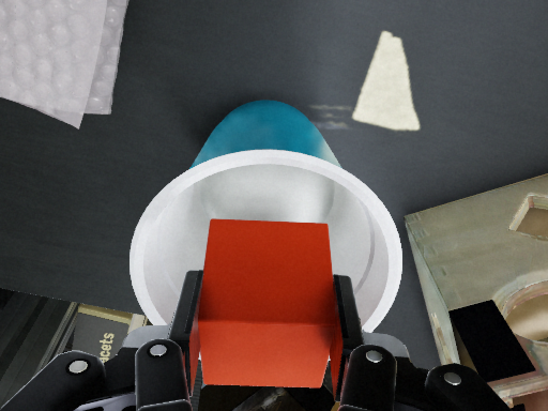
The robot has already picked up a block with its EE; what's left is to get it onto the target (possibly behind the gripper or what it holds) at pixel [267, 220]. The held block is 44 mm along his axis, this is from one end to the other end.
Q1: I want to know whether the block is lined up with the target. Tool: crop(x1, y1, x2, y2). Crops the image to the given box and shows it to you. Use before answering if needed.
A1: crop(170, 161, 420, 411)
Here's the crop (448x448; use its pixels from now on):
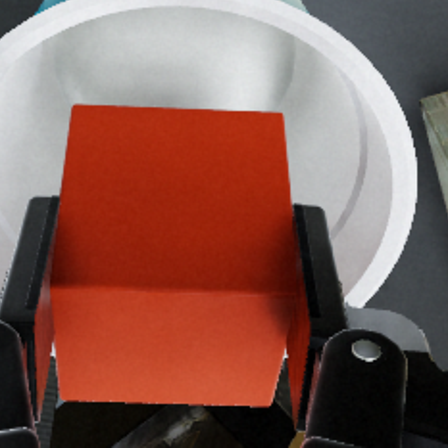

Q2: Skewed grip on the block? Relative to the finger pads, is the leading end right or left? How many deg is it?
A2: left, 1 deg

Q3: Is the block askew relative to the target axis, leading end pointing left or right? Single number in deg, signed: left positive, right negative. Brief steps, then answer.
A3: Leading end at [173, 172]
30 mm back along its center line: [171, 289]
If it were straight, that would be at [174, 260]
The difference has a component of 3.6 px left
At about 5.09 px/mm, that's 3.6 / 5.09 = 0.7 mm
Its tail end leans asin(0.7 / 30) = 1° that way, so its leading end points right
Final answer: -1

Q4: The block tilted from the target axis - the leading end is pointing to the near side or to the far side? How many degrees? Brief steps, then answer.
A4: If it were straight, the block would be seen about 34° from end-on
It's seen about 51° from end-on
Its tail end leans 51 - 34 = 17° to the far side, so its leading end points to the near side
Final answer: near side, 17 deg

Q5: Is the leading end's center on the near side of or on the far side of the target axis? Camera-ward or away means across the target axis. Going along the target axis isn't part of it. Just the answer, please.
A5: far side

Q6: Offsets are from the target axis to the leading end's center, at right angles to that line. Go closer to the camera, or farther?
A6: Closer.

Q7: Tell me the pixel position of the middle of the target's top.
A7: [174, 107]

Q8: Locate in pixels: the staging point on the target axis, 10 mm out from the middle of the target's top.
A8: [174, 128]

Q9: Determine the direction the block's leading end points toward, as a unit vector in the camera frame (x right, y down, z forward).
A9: [0.01, -0.71, 0.70]

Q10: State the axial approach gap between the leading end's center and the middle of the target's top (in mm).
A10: 26.2 mm

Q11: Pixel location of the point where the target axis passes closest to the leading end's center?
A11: [174, 166]

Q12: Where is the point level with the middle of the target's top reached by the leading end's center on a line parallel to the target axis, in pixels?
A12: [173, 113]

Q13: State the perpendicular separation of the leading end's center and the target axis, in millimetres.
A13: 1.6 mm
